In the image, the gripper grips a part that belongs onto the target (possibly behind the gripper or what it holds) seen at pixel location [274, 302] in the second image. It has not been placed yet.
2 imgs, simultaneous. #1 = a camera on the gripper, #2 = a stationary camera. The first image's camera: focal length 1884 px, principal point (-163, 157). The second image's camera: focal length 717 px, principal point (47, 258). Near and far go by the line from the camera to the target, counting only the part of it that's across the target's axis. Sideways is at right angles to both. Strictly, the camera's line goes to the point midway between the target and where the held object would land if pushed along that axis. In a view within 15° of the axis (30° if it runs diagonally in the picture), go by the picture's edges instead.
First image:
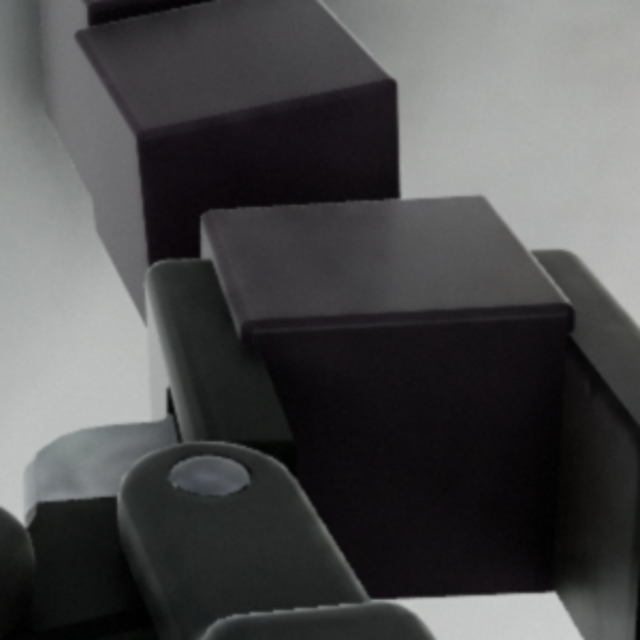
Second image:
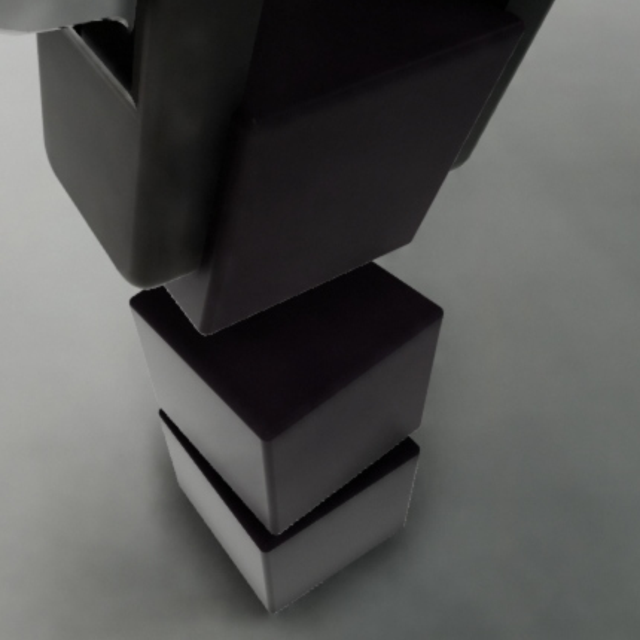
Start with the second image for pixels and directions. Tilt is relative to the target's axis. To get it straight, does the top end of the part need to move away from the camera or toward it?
Away
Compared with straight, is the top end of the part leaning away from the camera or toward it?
Toward
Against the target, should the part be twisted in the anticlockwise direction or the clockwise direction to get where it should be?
anticlockwise
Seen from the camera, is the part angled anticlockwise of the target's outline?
No
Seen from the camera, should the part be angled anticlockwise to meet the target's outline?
Yes
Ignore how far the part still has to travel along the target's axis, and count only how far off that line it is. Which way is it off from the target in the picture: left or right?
Left
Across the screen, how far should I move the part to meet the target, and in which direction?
3.3 mm to the right
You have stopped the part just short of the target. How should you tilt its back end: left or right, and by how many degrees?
Left, 13°
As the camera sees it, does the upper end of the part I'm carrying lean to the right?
Yes
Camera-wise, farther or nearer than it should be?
Farther
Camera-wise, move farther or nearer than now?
Nearer
